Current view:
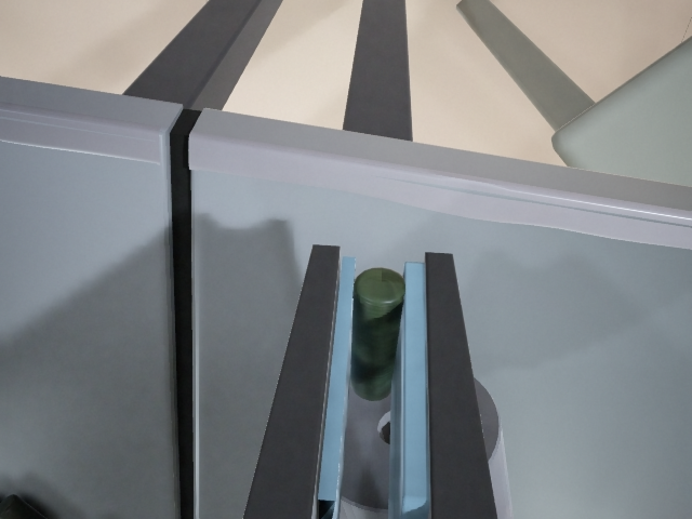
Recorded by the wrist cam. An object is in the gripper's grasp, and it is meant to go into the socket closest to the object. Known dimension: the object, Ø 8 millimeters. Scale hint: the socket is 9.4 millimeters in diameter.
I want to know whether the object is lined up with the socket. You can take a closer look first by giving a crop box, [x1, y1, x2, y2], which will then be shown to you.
[240, 200, 500, 460]
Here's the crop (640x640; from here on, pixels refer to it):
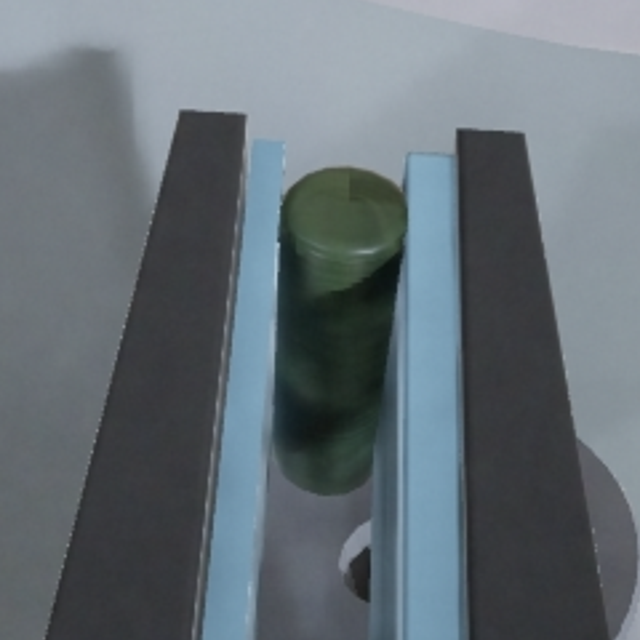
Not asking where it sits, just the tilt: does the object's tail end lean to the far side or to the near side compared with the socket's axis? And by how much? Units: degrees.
22 degrees to the near side
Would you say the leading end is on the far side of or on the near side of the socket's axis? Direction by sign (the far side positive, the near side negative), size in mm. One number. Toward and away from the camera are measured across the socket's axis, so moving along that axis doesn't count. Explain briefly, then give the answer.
Leading end at [325, 455], socket at [400, 557]
Gap along the axis ≈ 8.9 mm
Pushed straight in, it lands at [347, 535]
Its miss has a component of 34.4 px to the far side
Scale that way ≈ 9.84 px/mm
Offset = 34.4 / 9.84 = 3.5 mm
Answer: 3.5
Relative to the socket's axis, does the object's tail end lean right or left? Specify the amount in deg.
9 degrees right
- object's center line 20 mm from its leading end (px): [338, 321]
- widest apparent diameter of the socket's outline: 124 px
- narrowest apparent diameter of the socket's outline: 95 px
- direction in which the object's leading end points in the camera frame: [-0.01, 0.59, 0.81]
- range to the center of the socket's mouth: 12.9 cm
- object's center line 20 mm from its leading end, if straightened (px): [268, 249]
